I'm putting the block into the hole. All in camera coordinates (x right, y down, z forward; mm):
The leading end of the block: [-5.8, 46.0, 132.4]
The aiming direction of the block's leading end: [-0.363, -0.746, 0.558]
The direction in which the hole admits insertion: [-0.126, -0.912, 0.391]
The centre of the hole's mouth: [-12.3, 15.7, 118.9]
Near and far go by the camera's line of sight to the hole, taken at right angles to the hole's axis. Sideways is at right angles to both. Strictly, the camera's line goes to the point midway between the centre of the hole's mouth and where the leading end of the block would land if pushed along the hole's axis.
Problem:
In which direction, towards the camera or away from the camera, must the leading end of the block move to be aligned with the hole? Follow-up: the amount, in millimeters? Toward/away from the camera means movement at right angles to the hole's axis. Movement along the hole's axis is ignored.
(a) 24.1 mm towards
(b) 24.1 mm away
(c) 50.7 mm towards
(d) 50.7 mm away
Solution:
a

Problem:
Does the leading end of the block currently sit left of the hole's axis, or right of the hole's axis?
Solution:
Right

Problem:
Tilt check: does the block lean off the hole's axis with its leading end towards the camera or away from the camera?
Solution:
Away

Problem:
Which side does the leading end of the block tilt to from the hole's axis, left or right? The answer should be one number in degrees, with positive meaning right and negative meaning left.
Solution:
-14
